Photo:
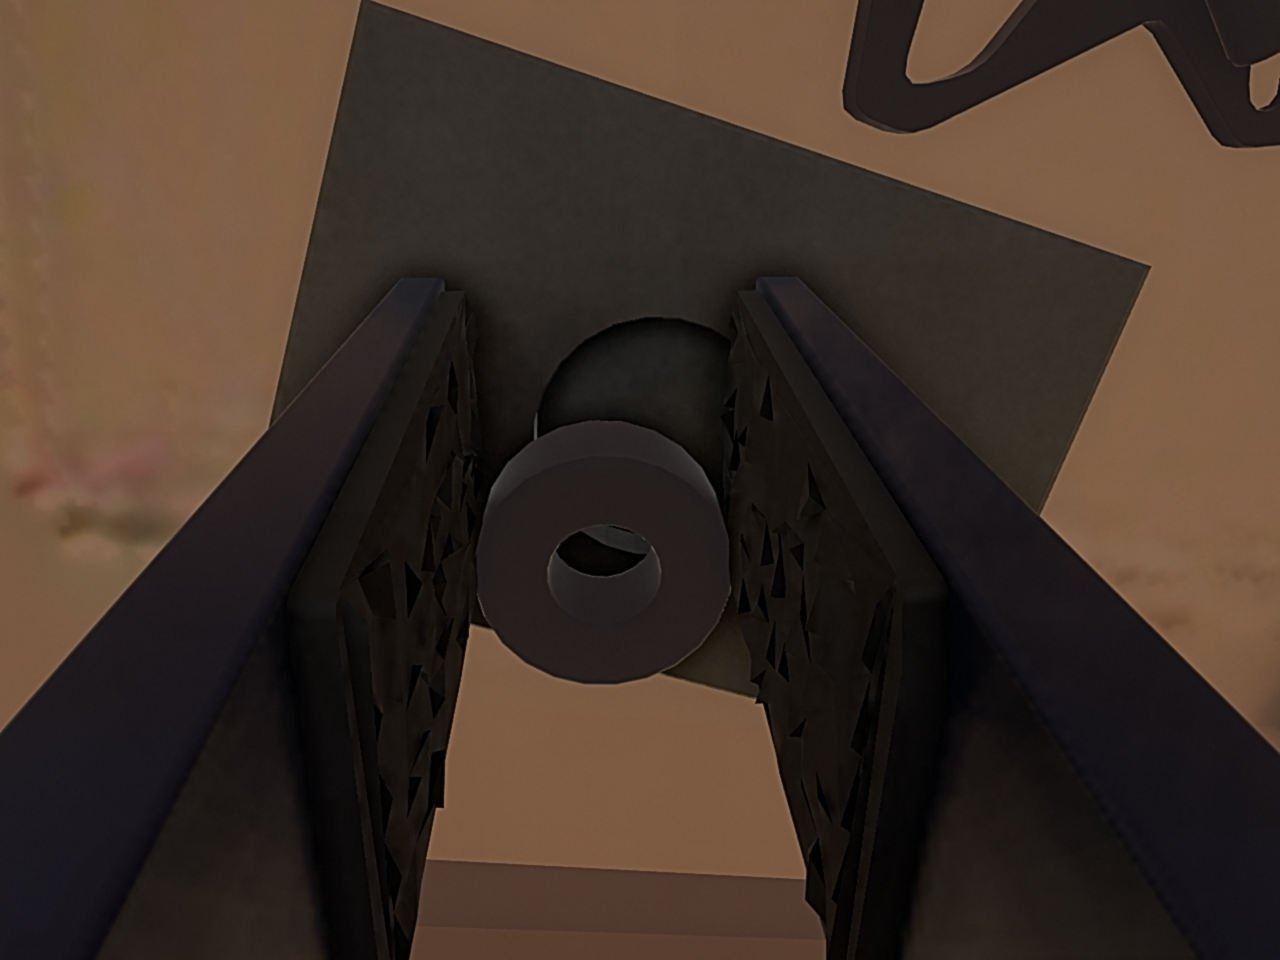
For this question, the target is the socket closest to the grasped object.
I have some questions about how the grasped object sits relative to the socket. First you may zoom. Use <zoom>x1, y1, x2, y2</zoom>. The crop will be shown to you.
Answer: <zoom>340, 280, 970, 910</zoom>
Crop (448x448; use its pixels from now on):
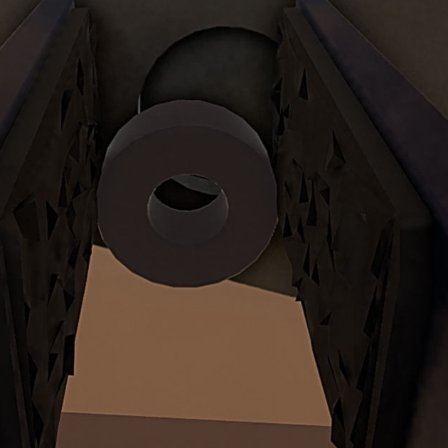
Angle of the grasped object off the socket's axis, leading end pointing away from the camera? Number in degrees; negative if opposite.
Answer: -6
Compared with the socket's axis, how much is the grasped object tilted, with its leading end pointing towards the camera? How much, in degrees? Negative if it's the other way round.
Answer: 6
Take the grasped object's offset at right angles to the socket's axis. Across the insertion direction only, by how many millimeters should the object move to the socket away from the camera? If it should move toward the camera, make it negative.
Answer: -7.2 mm
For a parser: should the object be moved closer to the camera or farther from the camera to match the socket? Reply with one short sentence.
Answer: It should be moved closer to the camera.
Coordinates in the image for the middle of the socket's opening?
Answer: [225, 113]
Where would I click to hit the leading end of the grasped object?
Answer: [186, 177]
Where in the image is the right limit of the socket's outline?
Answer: [311, 102]
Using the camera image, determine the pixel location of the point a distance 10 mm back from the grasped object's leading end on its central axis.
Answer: [188, 212]
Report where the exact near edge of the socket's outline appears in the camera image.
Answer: [214, 26]
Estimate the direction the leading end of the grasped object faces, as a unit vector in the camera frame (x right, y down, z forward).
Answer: [-0.05, -0.39, 0.92]
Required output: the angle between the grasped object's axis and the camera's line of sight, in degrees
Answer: 26 degrees
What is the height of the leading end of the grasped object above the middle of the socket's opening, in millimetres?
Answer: 3.7 mm
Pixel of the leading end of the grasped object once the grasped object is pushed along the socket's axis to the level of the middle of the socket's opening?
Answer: [186, 168]
